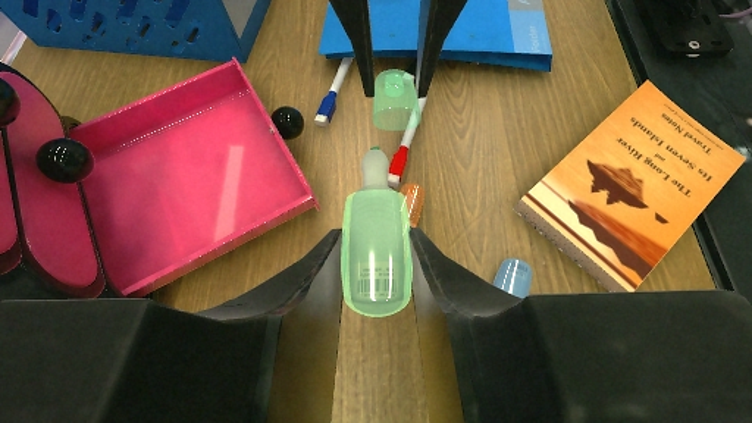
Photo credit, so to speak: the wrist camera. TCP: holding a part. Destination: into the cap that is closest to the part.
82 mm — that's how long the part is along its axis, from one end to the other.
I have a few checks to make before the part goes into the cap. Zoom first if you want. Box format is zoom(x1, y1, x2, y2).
zoom(300, 100, 460, 260)
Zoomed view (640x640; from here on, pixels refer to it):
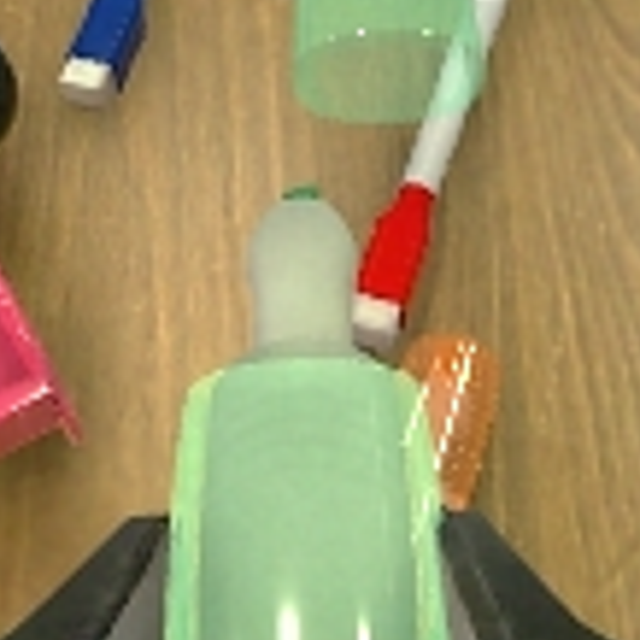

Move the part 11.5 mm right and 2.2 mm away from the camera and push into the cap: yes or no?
Yes. It's already straight, so go ahead.

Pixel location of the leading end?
(301, 186)

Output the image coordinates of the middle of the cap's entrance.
(388, 79)

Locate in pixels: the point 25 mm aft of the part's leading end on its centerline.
(303, 343)

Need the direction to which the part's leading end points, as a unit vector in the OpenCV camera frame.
[-0.01, -0.79, 0.61]

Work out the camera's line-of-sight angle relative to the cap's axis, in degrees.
40

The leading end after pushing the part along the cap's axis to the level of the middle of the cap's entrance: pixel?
(298, 71)

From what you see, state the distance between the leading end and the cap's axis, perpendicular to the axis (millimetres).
11.7
